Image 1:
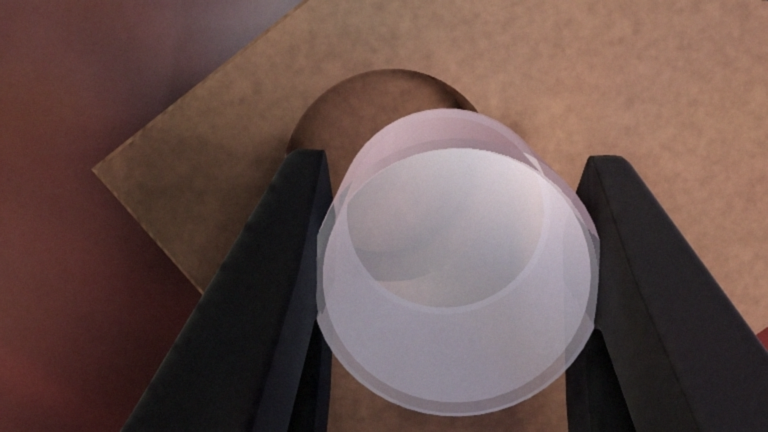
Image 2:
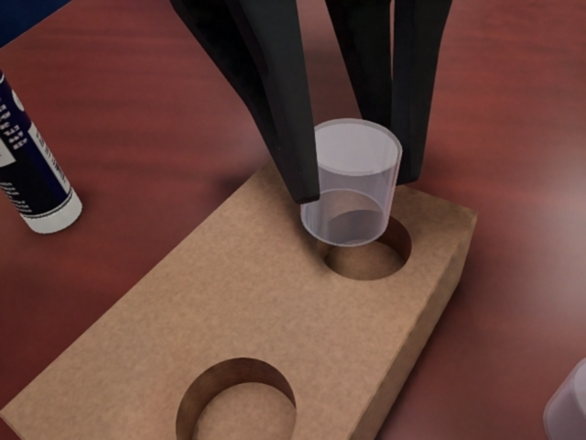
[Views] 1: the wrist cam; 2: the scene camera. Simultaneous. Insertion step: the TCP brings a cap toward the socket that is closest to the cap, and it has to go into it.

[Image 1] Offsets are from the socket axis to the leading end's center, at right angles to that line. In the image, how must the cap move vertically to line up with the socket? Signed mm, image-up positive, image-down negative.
+2.3 mm
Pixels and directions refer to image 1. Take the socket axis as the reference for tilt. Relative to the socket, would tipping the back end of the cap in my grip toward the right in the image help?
Yes
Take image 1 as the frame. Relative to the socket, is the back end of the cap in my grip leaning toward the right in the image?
No
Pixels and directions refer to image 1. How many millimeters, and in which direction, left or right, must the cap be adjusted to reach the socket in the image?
5.3 mm, left
